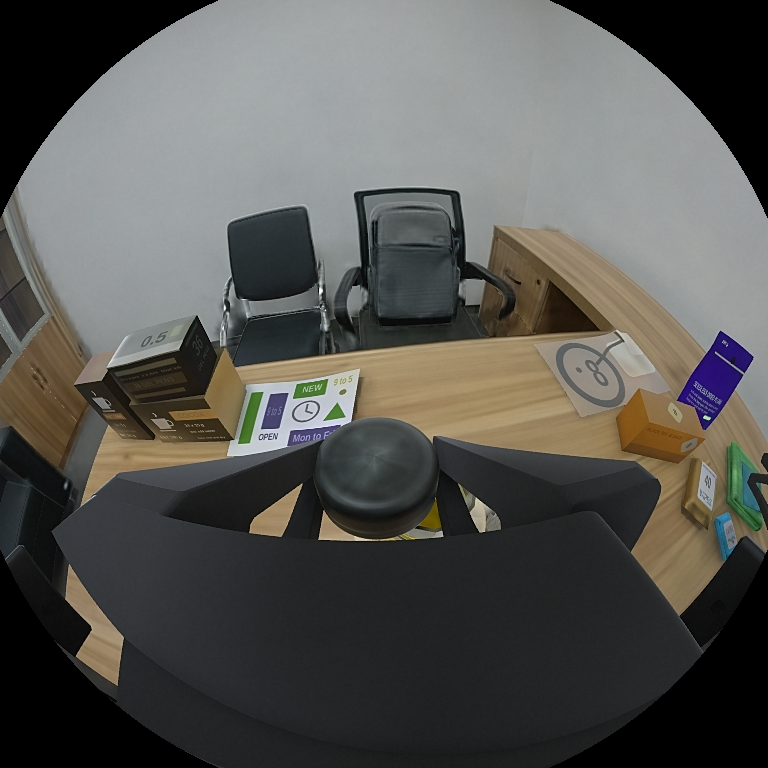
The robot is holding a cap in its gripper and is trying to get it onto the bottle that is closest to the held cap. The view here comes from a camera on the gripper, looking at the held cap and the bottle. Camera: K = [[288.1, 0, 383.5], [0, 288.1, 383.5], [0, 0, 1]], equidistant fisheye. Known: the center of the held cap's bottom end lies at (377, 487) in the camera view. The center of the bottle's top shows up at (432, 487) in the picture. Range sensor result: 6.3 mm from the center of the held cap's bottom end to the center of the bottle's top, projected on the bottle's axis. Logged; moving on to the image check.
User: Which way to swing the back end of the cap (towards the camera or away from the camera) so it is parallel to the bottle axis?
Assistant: towards
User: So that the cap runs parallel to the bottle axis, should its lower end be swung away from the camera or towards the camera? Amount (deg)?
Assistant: away, 11°
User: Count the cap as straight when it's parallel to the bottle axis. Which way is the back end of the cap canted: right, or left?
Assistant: It's canted left.
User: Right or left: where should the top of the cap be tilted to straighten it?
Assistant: right
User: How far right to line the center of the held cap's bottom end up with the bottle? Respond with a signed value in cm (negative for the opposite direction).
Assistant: 2.0
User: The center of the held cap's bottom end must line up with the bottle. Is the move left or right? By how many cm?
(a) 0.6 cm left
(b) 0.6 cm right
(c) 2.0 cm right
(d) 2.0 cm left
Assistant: c
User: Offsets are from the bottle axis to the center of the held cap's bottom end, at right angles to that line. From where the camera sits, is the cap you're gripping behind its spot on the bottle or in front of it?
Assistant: In front
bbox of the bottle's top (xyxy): [386, 448, 477, 532]
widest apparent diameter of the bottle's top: 91 px
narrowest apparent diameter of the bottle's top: 83 px
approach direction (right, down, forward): [0.03, 0.68, 0.74]
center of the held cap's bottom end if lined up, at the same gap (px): (434, 481)
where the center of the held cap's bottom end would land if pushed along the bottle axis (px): (378, 493)
